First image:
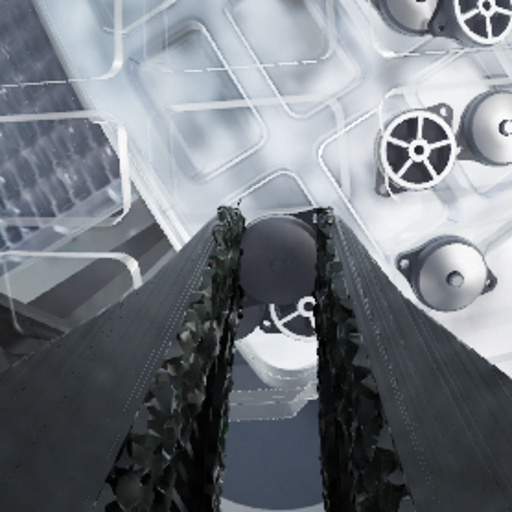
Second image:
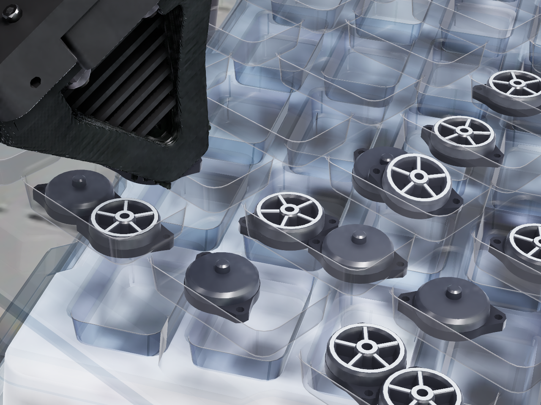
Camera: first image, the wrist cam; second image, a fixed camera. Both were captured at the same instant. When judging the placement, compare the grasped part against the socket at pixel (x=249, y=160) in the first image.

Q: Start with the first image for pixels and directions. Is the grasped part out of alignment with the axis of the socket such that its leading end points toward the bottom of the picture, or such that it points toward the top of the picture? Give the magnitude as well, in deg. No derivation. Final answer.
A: Down, 2°

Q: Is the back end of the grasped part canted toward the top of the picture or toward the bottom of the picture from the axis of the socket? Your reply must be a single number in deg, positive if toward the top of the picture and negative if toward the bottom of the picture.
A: 2

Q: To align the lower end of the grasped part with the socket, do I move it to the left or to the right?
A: Left

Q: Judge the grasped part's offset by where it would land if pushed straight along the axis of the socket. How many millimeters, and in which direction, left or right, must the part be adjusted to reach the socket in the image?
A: 6.1 mm, left

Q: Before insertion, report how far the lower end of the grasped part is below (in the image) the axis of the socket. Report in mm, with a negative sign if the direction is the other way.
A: 20.0

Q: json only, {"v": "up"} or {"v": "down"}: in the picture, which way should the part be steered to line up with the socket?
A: {"v": "up"}
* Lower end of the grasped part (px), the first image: (279, 256)
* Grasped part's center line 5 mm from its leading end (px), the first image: (278, 261)
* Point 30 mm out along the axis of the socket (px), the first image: (235, 170)
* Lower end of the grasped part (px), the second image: (151, 165)
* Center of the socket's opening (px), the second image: (194, 141)
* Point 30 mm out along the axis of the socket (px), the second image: (195, 46)
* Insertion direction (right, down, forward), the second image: [-0.04, 0.82, 0.57]
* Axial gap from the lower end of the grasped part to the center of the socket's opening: 3.2 mm
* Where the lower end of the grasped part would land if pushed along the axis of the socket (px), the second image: (151, 175)
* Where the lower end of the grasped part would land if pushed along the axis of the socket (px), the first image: (279, 253)

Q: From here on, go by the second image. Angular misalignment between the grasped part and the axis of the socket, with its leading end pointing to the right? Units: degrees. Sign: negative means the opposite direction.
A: -2
